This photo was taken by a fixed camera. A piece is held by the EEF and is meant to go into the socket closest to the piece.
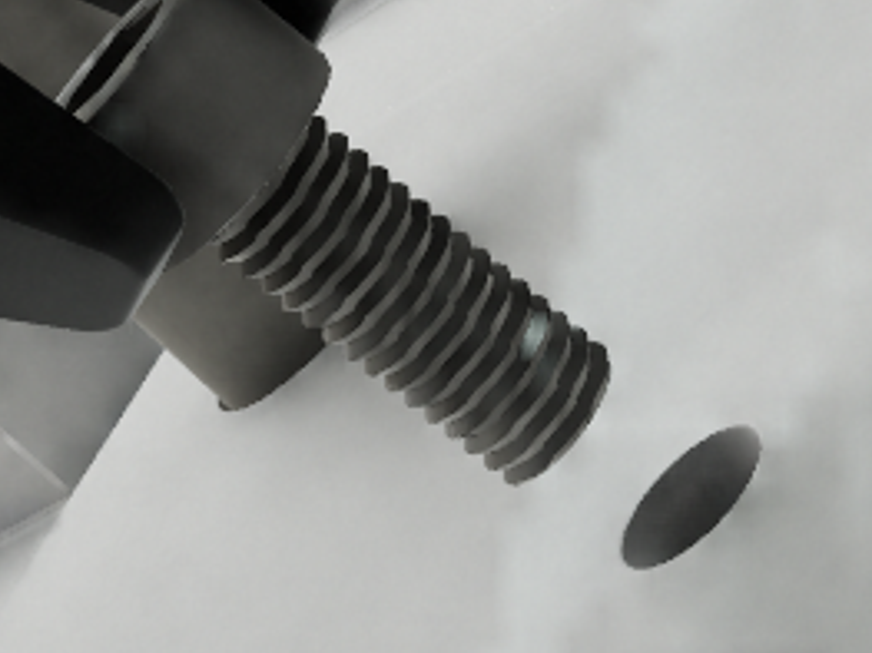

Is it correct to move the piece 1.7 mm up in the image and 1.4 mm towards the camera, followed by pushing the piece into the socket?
No. Swing the piece's rear end 5 degrees up in the image, pivoting on its leading end. Then make that move, and guide it straight in.
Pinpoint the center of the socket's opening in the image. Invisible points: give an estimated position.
(689, 494)
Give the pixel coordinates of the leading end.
(561, 419)
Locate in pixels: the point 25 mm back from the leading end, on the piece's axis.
(165, 103)
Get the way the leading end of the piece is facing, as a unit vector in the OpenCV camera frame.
[0.71, 0.63, 0.33]
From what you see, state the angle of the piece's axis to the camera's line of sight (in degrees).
70 degrees
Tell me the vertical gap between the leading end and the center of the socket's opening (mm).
7.2 mm
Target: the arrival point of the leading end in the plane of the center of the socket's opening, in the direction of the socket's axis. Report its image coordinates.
(657, 512)
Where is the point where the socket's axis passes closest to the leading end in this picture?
(593, 400)
